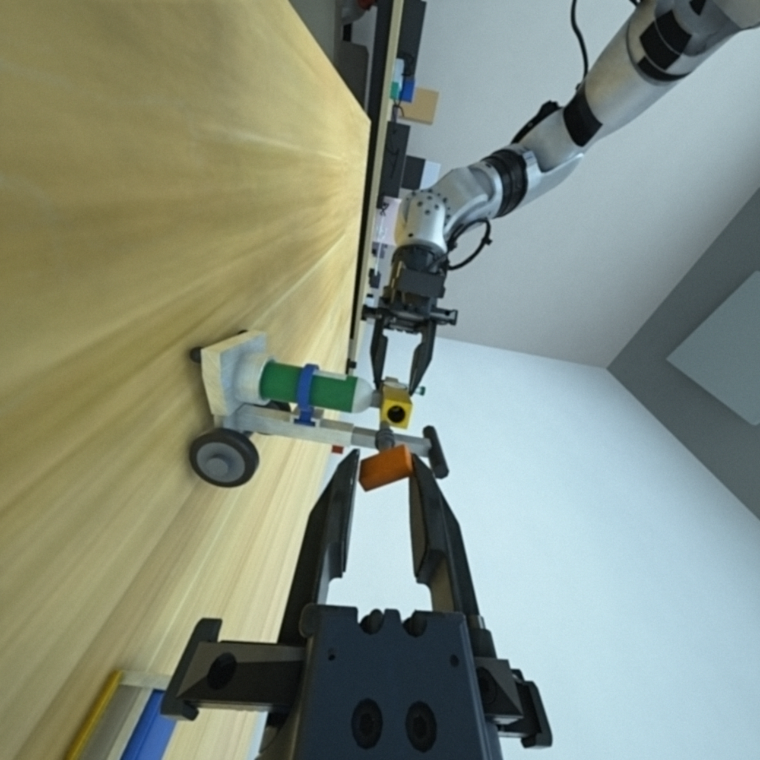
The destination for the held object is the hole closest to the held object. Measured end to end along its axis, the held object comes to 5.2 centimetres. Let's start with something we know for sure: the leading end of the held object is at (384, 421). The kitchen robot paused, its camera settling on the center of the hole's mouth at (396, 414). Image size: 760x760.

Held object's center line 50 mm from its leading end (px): (385, 475)
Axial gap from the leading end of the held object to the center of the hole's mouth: 13.5 mm
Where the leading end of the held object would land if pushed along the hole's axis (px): (384, 414)
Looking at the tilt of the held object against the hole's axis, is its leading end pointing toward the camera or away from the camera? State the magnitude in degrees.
Toward, 11°
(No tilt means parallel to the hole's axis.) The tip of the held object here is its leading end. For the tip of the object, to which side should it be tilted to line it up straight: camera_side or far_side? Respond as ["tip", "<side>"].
["tip", "far_side"]
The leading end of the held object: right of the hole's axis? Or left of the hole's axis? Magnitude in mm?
Left, 8.3 mm
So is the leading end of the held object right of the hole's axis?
No
